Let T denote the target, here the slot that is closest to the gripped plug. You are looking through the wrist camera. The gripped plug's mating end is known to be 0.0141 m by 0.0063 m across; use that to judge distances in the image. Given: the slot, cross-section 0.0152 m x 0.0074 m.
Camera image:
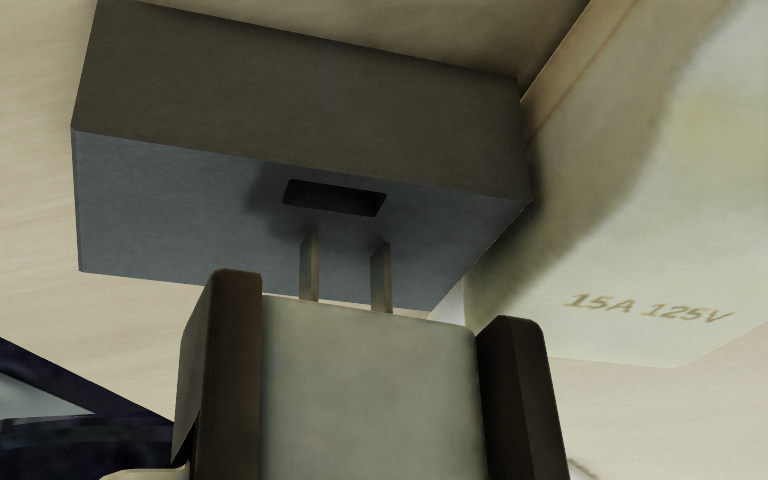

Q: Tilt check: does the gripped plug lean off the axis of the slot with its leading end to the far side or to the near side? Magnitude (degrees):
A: 0°
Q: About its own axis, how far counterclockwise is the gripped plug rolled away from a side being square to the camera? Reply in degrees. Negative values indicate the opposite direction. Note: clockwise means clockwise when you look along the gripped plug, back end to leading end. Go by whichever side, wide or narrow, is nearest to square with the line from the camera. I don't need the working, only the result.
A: -23
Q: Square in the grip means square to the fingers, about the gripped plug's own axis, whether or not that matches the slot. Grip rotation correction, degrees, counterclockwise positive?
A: +2°
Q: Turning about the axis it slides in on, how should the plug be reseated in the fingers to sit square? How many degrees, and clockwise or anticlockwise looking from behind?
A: 2 degrees anticlockwise
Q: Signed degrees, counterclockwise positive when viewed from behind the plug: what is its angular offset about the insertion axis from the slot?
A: -8
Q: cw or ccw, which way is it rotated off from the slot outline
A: cw
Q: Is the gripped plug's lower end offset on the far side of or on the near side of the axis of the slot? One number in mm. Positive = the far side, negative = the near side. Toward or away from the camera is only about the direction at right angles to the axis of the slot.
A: 12
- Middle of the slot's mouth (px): (334, 198)
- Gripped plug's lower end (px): (345, 243)
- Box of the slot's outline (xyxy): [280, 178, 388, 217]
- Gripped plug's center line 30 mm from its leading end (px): (346, 422)
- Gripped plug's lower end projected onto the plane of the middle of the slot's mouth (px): (345, 238)
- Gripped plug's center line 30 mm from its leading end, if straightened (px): (343, 422)
